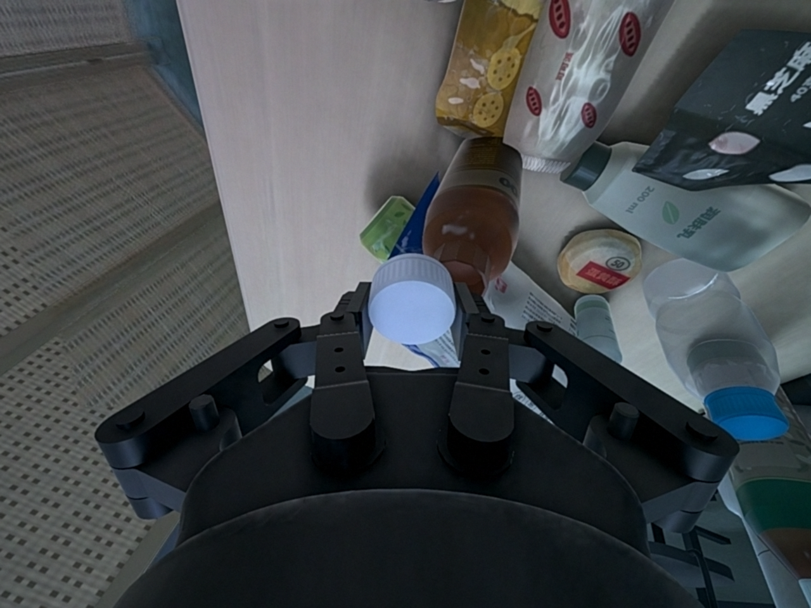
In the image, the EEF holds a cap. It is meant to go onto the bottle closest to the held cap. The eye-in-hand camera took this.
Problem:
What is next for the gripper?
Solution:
Tilt the cap's rear end 14° to the left and 9° away from the viewer, pivoting on its leading end. Shift the cap 20 mm to the right and 5 mm away from the viewer. Then slide it straight on.

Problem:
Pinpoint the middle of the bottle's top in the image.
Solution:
(455, 284)

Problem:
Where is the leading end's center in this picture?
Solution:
(411, 286)

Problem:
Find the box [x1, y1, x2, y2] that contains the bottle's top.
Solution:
[425, 259, 487, 307]

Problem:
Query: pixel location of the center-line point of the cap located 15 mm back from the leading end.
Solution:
(411, 306)

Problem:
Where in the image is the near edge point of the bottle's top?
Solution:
(465, 261)

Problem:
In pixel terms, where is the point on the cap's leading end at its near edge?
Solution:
(420, 252)

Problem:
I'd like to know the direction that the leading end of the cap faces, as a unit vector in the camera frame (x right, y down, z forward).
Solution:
[0.02, -0.64, 0.77]

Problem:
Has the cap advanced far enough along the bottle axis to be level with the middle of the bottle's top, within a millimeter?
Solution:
No

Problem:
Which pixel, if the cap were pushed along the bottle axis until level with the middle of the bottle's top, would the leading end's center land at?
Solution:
(420, 265)

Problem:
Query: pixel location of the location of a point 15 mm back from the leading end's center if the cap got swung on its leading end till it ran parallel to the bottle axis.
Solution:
(402, 308)

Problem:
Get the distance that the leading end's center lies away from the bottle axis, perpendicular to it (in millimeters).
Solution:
21
